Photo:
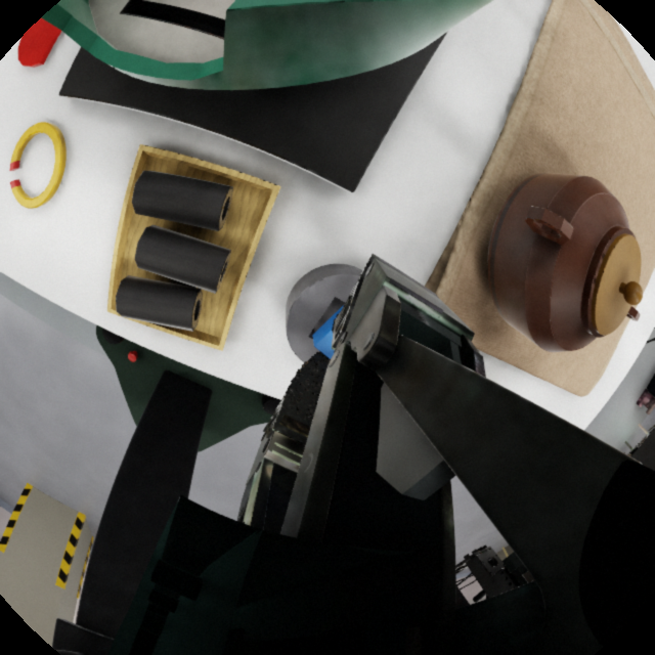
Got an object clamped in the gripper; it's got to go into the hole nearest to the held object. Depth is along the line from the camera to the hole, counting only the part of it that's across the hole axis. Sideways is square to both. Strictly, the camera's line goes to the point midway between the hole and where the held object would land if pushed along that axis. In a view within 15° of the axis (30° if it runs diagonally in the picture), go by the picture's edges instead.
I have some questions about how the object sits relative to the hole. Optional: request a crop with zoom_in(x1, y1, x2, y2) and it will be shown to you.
zoom_in(280, 230, 420, 370)
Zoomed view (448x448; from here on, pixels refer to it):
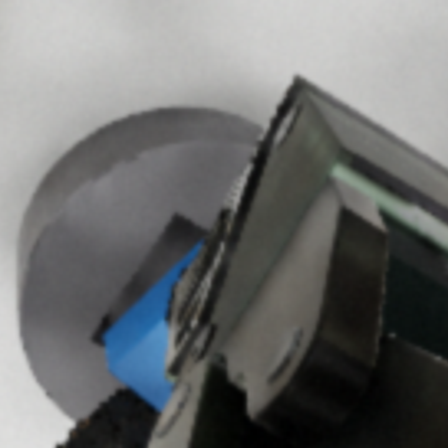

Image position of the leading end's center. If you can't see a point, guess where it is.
(207, 329)

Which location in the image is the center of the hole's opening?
(197, 312)

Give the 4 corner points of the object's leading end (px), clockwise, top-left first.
(102, 334), (209, 231), (308, 324), (204, 417)

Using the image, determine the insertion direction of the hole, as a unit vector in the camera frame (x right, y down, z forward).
[-0.14, -0.47, 0.87]

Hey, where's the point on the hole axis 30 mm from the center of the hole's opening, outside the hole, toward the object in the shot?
(235, 408)

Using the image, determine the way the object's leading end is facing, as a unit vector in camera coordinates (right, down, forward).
[-0.10, -0.43, 0.90]

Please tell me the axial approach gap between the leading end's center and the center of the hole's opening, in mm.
9.1

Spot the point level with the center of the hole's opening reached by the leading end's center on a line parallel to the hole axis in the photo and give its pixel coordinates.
(197, 303)

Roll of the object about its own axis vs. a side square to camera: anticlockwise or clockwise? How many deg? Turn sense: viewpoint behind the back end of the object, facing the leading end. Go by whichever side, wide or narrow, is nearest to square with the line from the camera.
27 degrees anticlockwise

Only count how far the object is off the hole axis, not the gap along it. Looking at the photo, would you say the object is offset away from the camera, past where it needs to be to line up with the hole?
No

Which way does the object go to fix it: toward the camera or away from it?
Away from the camera, 1.5 mm.

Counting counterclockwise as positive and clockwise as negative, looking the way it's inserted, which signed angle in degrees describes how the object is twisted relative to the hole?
-12°
